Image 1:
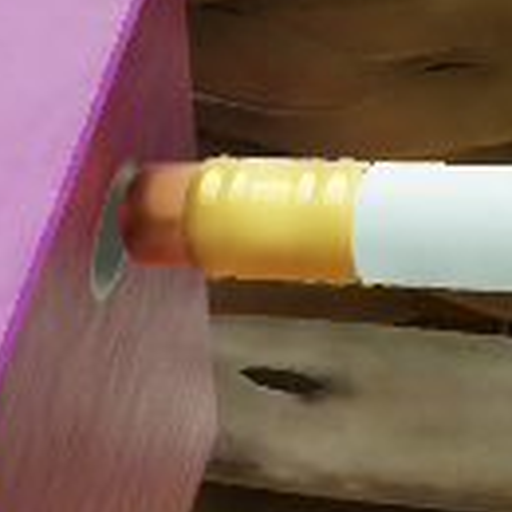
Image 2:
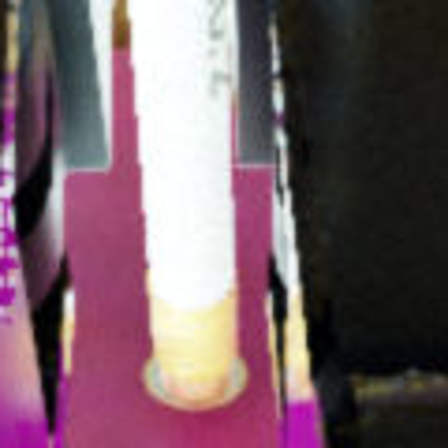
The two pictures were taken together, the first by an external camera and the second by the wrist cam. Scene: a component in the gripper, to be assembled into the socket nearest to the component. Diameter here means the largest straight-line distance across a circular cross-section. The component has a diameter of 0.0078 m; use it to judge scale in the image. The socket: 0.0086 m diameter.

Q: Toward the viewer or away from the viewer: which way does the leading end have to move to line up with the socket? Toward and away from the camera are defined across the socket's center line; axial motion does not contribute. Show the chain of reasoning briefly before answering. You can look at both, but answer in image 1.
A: Image 1: leading end at [135, 214], socket at [114, 231]
Image 2: leading end at [197, 381], socket at [195, 373]
Let g be the gap along the axis, d the offset away from image 1's camera, and s the offset downward in image 1
s ≈ -1.4 mm
In image 1 it looks 1.1 mm out along the axis: 0.97 g + 0.22 d = 1.1
In image 2 it looks 0.2 mm across the axis (right is positive): -0.5 d + 0.87 s = 0.2
Solving: g = 1.8 mm, d = -2.8 mm
So: Away

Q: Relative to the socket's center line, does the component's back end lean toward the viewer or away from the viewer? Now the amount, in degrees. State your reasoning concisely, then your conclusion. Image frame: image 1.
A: If it were straight, the component would be seen about 78° from end-on
It's seen about 65° from end-on
Its back end leans 78 - 65 = 13° toward the viewer, so its leading end points away from the viewer
So: 13 deg toward

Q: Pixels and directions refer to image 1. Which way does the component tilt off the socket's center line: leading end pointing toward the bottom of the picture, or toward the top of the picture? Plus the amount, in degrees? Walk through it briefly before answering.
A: Leading end at [135, 214]
20 mm back along its center line: [437, 226]
If it were straight, that would be at [442, 275]
The difference has a component of 46.6 px toward the top of the picture
At about 16.4 px/mm, that's 46.6 / 16.4 = 2.8 mm
Its back end leans asin(2.8 / 20) = 8° that way, so its leading end points toward the bottom of the picture
So: 8 deg down

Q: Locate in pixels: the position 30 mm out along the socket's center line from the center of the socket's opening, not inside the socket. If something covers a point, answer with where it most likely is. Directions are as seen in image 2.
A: [187, 105]

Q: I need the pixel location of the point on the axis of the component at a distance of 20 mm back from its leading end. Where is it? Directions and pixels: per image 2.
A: [190, 245]

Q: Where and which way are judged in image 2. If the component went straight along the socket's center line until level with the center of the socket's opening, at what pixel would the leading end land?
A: [197, 395]

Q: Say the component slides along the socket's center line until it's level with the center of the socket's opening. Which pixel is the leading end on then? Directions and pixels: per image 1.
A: [110, 209]
